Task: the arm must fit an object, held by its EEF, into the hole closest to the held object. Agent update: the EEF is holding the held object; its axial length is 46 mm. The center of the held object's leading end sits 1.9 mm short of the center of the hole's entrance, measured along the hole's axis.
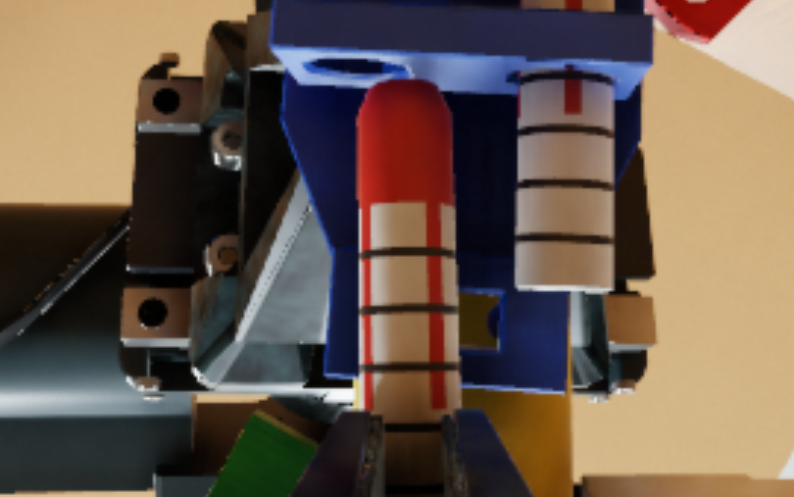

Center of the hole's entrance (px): (357, 69)
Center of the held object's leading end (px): (403, 86)
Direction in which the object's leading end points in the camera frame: [-0.01, -0.97, 0.26]
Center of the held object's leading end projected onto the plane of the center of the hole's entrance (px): (404, 67)
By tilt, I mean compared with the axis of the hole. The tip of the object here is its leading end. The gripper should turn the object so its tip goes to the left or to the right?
So the tip goes to the right.
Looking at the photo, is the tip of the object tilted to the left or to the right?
To the left.
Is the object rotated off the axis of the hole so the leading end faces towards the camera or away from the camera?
Away
